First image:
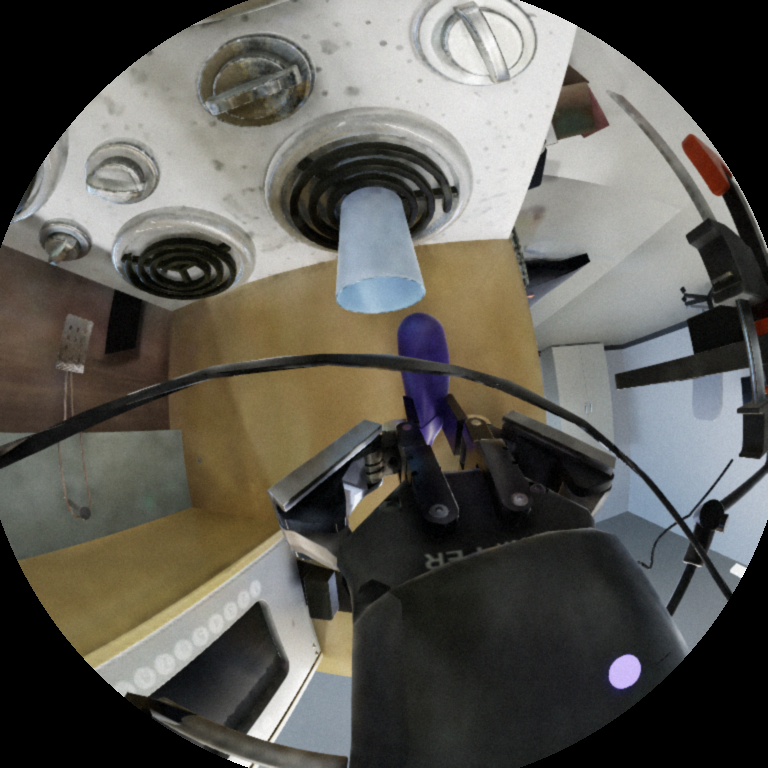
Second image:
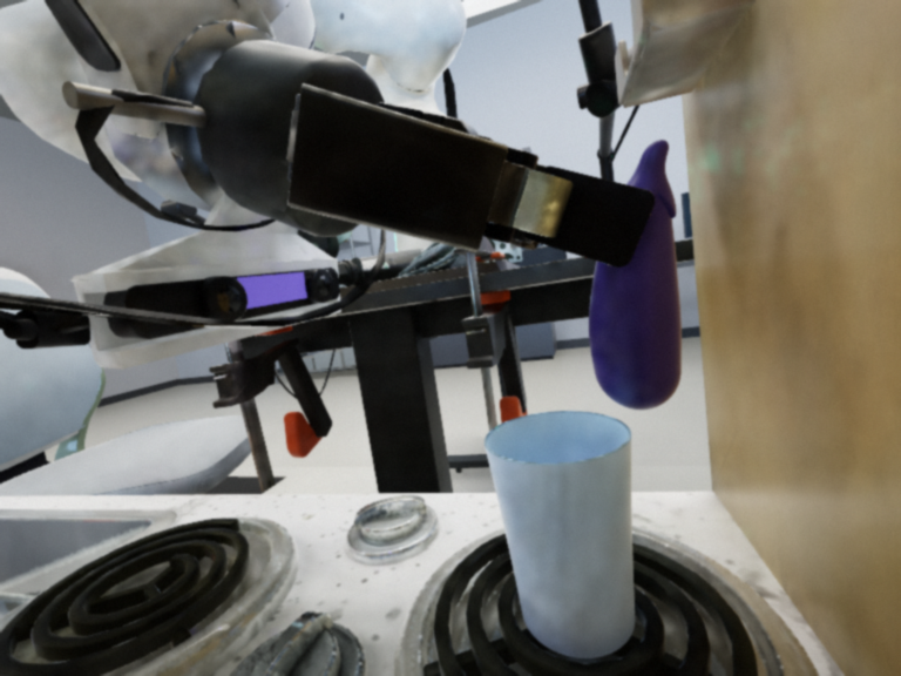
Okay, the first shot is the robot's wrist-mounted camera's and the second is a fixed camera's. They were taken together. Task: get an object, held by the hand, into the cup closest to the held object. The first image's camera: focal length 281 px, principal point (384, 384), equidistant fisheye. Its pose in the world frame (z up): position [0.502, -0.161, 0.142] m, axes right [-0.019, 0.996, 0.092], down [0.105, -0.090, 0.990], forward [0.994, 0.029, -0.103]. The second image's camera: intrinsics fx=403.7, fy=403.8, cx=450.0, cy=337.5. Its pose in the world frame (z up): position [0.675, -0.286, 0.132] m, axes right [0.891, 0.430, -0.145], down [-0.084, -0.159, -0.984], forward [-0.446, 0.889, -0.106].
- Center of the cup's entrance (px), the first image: (380, 297)
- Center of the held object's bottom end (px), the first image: (417, 313)
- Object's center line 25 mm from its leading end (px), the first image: (422, 351)
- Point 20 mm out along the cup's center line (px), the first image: (384, 332)
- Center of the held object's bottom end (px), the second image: (638, 408)
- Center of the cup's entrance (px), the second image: (554, 433)
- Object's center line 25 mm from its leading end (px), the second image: (638, 339)
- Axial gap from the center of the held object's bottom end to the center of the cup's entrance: 1.1 mm
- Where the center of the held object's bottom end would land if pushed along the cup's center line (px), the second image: (639, 411)
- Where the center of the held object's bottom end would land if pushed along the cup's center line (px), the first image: (417, 311)
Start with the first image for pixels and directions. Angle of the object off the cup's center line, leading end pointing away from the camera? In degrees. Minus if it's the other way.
-4.6
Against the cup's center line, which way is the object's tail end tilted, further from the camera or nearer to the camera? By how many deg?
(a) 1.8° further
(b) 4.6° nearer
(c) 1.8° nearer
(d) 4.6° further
d
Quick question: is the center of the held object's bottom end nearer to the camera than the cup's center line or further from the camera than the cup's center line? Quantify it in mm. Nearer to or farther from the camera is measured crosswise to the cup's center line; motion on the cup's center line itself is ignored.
Further, 28.7 mm
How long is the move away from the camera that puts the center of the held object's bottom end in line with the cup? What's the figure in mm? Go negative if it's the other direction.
-28.7
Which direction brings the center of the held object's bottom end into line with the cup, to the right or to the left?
Left
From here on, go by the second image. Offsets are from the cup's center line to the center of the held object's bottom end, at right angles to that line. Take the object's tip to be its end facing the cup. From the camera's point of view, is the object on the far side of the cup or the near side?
The far side
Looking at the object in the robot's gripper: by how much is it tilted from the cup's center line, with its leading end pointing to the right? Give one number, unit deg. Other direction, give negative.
-4.6
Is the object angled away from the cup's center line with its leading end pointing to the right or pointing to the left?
Left
